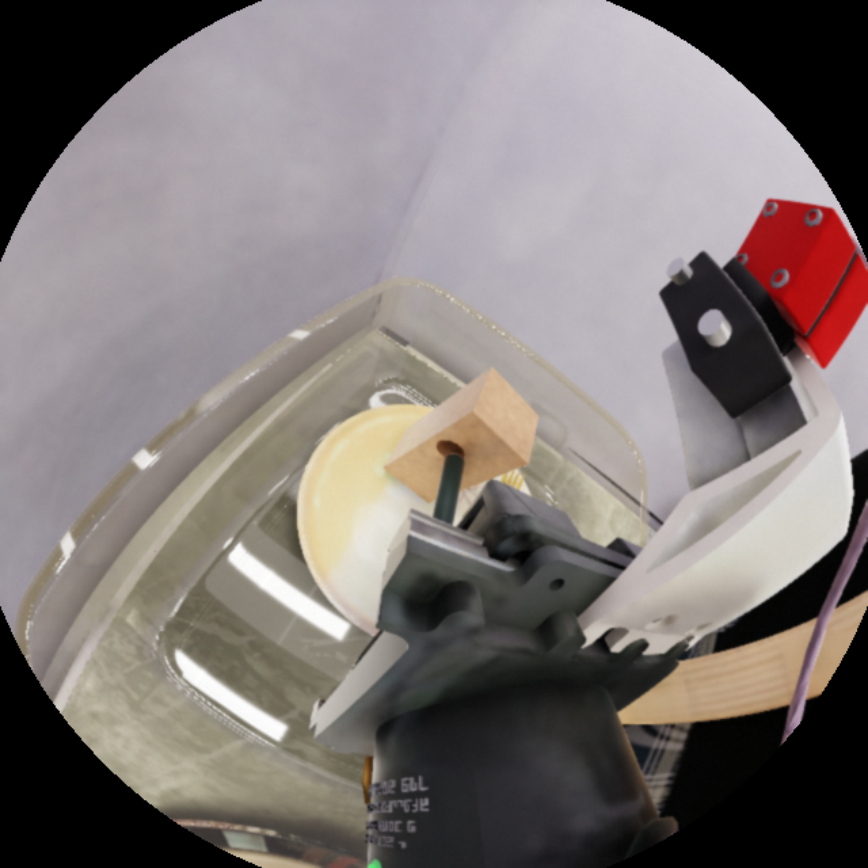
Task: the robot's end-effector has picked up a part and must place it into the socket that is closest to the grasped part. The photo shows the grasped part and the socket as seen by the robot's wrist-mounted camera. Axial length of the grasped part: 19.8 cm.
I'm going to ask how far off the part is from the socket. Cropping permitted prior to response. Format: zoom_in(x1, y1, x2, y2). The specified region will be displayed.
zoom_in(410, 430, 550, 570)
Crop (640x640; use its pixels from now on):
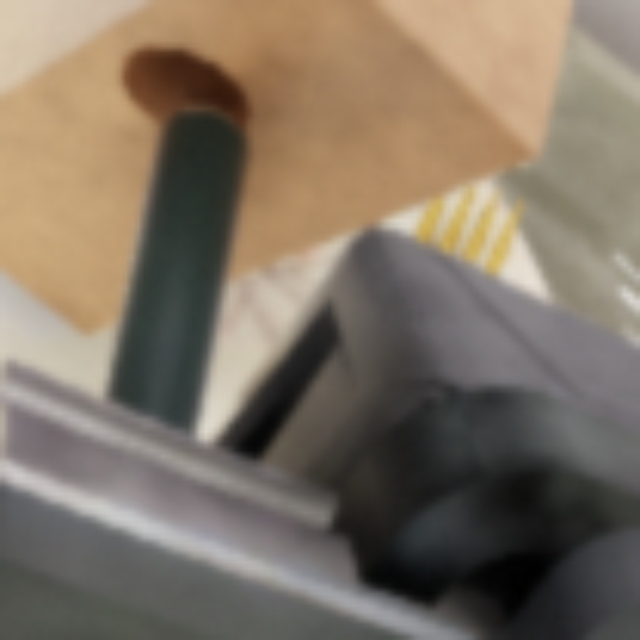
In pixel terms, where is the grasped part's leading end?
(208, 124)
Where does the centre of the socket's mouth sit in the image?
(185, 94)
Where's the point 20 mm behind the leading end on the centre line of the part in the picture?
(186, 240)
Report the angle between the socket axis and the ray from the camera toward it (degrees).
51
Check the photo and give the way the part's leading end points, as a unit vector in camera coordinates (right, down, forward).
[0.19, -0.69, 0.70]
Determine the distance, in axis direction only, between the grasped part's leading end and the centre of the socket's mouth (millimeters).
2
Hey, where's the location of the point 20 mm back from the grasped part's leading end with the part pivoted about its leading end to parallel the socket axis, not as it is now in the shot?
(159, 237)
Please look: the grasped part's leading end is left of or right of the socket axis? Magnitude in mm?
5 mm right
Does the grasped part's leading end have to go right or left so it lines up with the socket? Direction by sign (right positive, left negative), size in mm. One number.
-5
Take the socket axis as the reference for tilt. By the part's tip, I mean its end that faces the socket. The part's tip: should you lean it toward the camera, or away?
toward
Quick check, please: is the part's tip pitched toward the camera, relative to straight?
No
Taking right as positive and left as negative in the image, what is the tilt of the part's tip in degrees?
-9°
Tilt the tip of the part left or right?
Right
